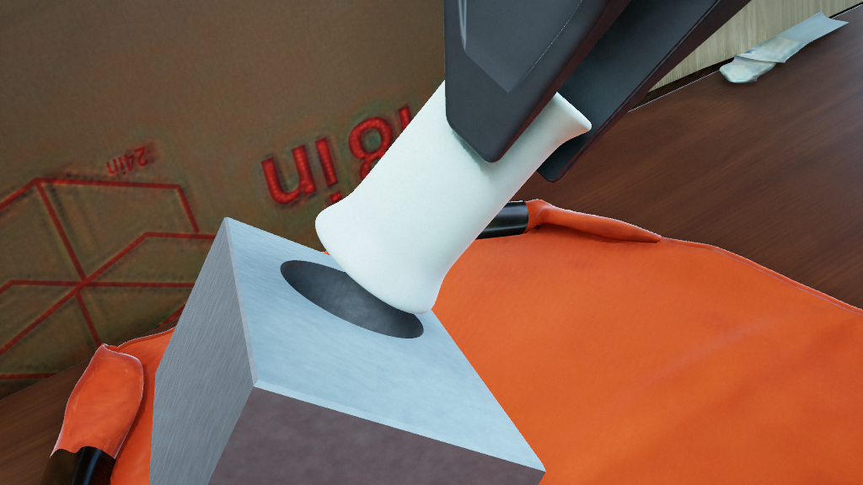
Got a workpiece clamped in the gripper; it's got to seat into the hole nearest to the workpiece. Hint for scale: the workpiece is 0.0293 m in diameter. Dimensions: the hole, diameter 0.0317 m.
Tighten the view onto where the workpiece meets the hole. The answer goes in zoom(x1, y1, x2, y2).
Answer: zoom(140, 70, 500, 430)
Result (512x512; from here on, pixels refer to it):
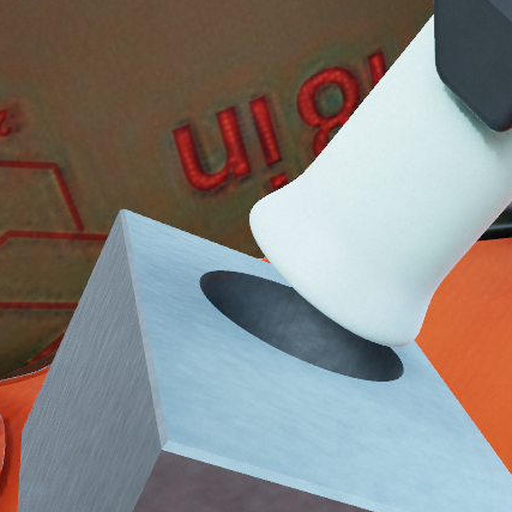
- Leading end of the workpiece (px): (330, 277)
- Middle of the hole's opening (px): (303, 323)
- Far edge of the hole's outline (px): (316, 298)
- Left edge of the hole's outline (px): (202, 275)
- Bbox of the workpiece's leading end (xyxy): [246, 207, 410, 350]
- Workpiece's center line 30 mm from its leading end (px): (467, 116)
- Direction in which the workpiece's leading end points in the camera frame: [-0.63, 0.73, 0.25]
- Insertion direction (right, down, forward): [-0.44, 0.88, 0.17]
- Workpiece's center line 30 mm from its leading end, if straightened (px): (423, 85)
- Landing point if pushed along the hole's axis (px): (307, 324)
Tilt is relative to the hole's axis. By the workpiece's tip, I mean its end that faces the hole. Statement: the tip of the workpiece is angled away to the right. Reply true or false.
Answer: false
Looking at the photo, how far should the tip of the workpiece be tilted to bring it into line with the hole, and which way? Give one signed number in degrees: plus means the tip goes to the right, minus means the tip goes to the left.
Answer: 14°
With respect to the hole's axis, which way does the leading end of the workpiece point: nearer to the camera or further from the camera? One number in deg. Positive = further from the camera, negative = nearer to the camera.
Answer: 6
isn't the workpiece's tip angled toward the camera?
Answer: no
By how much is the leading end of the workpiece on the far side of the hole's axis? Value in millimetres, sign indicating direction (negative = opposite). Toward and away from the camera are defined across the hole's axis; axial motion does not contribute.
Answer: 0
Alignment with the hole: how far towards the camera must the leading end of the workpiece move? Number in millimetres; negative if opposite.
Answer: 0
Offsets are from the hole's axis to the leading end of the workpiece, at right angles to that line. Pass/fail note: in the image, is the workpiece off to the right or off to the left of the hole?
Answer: Off to the right
